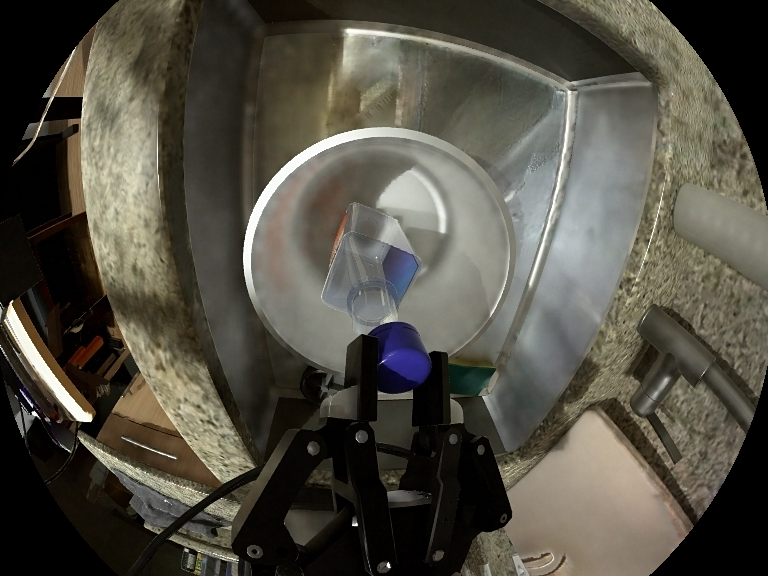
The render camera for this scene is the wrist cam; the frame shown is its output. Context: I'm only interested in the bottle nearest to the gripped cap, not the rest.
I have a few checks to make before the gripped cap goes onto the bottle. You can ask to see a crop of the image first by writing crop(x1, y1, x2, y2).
crop(330, 250, 470, 390)
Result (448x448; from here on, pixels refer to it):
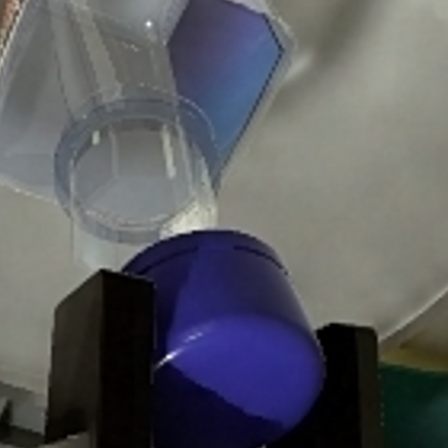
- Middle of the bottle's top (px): [144, 236]
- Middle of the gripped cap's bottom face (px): [197, 306]
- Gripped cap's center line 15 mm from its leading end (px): [218, 371]
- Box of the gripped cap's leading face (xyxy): [101, 229, 289, 372]
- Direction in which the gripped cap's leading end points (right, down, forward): [-0.20, -0.49, 0.85]

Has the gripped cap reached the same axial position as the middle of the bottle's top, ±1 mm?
No
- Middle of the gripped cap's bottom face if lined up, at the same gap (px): [148, 277]
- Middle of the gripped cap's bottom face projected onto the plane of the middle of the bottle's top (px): [190, 265]
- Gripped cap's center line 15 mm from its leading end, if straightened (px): [208, 369]

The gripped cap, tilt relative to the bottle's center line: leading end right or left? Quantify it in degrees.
6 degrees left

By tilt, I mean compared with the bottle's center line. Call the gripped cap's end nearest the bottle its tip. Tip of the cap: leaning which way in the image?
Left

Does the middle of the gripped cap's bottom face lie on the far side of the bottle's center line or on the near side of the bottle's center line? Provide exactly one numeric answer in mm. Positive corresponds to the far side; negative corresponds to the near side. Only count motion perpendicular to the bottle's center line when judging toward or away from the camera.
7.4

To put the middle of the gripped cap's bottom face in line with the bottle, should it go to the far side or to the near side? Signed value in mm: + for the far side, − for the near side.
-7.4

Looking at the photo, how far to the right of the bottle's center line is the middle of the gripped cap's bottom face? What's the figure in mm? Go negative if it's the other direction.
7.2

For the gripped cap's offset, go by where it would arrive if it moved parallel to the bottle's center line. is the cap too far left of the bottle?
no
